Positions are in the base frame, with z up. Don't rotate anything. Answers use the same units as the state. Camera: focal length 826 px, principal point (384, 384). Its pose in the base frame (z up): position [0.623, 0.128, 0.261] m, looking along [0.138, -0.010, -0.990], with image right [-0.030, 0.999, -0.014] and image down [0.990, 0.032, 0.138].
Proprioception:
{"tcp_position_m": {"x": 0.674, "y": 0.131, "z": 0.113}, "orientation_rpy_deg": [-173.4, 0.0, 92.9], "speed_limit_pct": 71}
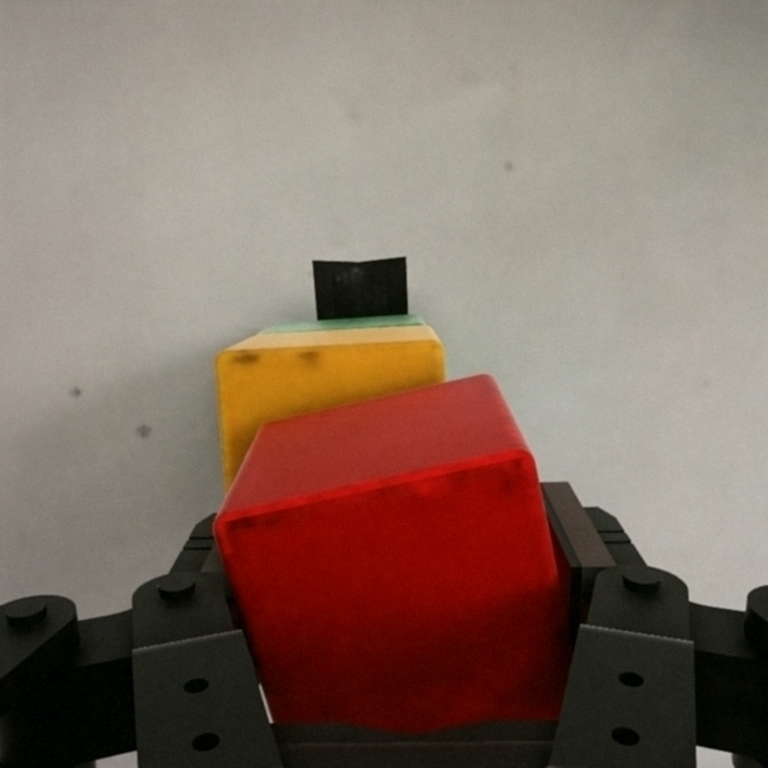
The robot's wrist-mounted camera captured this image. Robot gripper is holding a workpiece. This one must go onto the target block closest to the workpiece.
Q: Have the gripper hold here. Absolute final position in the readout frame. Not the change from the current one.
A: {"x": 0.674, "y": 0.131, "z": 0.113}
